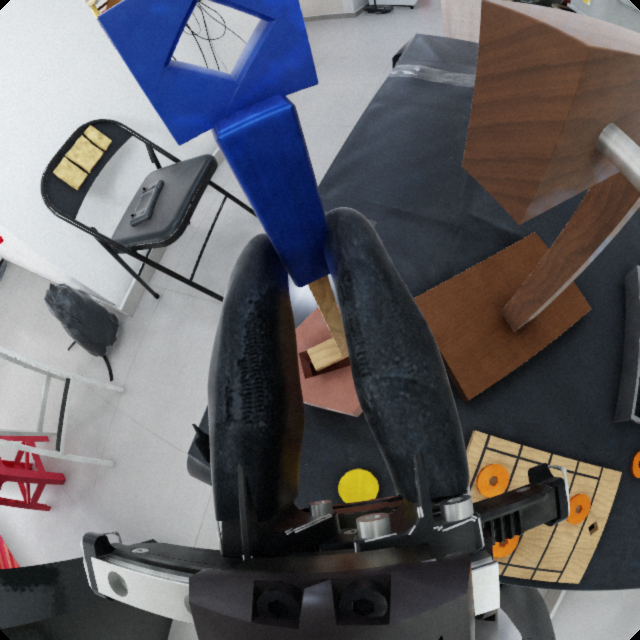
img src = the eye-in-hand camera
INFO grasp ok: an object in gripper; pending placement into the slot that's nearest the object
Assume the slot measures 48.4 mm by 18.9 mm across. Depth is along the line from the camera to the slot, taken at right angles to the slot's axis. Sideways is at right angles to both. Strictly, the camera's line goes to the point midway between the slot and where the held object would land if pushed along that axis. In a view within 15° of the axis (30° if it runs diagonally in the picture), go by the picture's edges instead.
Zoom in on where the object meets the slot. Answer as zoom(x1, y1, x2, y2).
zoom(240, 140, 510, 410)
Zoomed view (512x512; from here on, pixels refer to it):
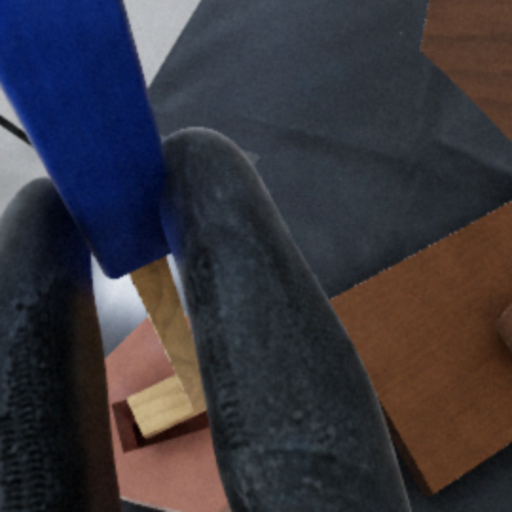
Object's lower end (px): [195, 392]
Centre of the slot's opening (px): [181, 408]
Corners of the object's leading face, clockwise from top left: [129, 401], [243, 346], [263, 382], [145, 439]
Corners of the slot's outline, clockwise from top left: [111, 404], [239, 363], [255, 412], [123, 453]
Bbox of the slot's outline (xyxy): [111, 363, 255, 453]
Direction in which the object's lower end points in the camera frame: [0.17, 0.34, 0.92]
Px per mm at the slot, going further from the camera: 2.7
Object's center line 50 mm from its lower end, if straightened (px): [171, 340]
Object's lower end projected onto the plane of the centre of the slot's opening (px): [198, 398]

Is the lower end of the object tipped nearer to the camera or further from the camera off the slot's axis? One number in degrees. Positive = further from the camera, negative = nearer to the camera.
1.4

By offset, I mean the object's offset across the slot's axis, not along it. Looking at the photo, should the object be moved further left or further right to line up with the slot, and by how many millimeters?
Further left, 6.9 mm

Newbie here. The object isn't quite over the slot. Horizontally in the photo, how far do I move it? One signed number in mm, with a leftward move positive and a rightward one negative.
+6.9 mm

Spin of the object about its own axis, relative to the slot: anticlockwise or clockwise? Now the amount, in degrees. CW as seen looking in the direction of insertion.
Anticlockwise, 9.0°

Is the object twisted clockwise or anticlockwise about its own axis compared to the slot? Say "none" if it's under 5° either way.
Anticlockwise

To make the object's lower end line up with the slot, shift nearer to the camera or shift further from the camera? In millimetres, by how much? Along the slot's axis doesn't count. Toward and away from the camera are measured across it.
Nearer, 0.6 mm

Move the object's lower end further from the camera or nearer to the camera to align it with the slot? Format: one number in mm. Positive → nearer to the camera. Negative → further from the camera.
0.6
